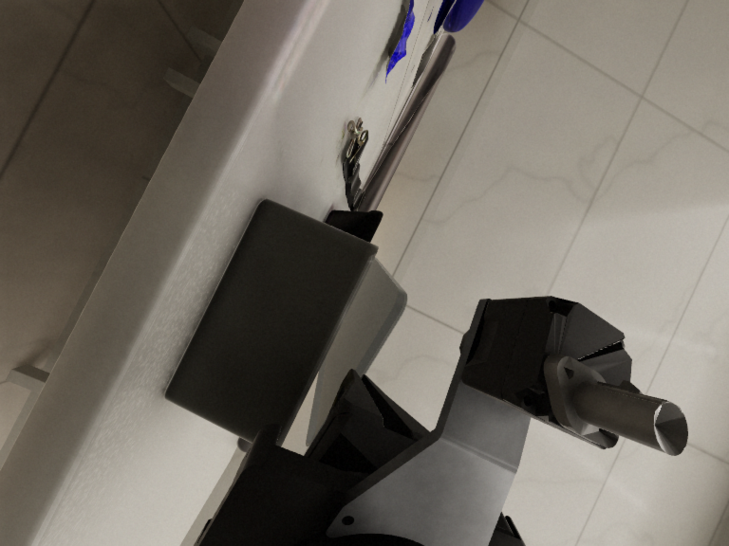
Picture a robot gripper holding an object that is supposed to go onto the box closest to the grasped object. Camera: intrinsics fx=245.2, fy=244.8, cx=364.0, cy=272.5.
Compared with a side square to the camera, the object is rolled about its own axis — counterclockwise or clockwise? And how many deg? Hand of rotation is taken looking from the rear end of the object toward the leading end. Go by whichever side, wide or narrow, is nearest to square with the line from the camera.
Counterclockwise, 20.1 degrees
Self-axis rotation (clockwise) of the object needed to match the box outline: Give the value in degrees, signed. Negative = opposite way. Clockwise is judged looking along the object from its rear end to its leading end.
8.5
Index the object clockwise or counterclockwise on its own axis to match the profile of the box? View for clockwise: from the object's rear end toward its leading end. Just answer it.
Clockwise
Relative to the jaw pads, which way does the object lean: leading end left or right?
Left
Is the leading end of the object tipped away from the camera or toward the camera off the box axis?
Toward
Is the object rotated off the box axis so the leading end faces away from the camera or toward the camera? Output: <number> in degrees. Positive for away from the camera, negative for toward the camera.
-4.9
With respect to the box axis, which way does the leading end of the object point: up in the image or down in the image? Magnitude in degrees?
Up, 1.2 degrees
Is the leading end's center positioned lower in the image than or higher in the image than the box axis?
Higher
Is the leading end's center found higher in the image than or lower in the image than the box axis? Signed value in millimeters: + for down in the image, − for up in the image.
-1.5
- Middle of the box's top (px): [334, 317]
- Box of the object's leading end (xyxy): [303, 254, 402, 456]
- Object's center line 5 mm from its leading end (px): [352, 324]
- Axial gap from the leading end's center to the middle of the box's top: 17.9 mm
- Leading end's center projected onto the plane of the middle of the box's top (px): [333, 315]
